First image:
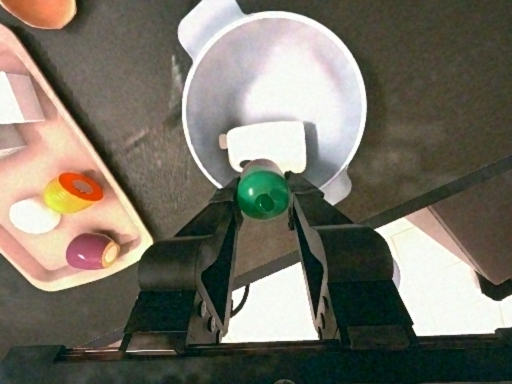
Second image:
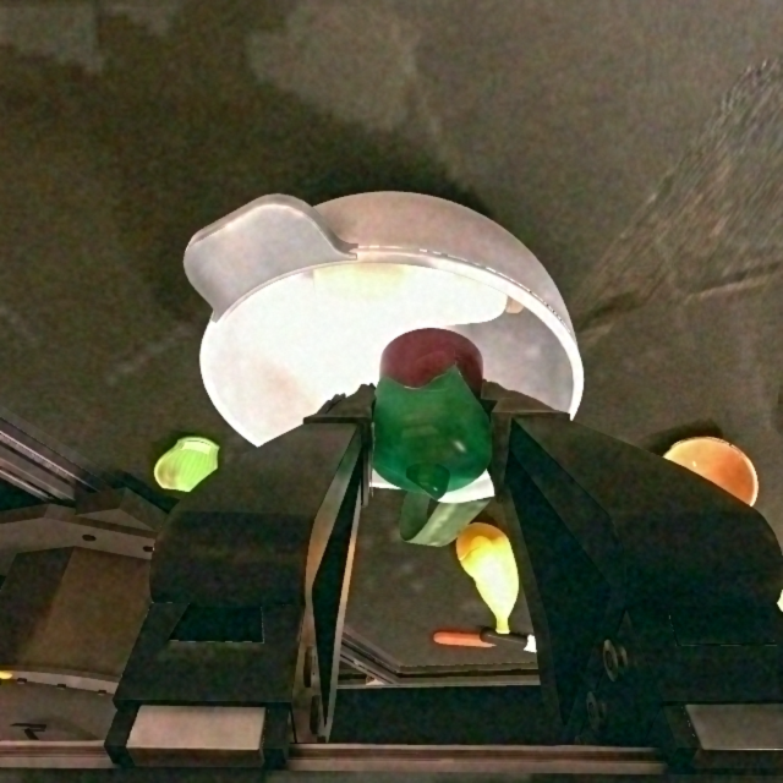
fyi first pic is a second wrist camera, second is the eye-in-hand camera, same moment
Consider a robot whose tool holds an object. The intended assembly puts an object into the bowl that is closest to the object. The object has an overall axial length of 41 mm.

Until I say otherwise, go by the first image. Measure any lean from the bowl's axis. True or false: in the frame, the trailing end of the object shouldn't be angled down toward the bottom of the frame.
True
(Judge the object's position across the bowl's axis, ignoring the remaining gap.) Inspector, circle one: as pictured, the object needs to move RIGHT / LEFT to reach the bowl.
Right
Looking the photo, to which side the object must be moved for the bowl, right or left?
Right
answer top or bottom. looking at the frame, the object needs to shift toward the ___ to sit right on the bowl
top
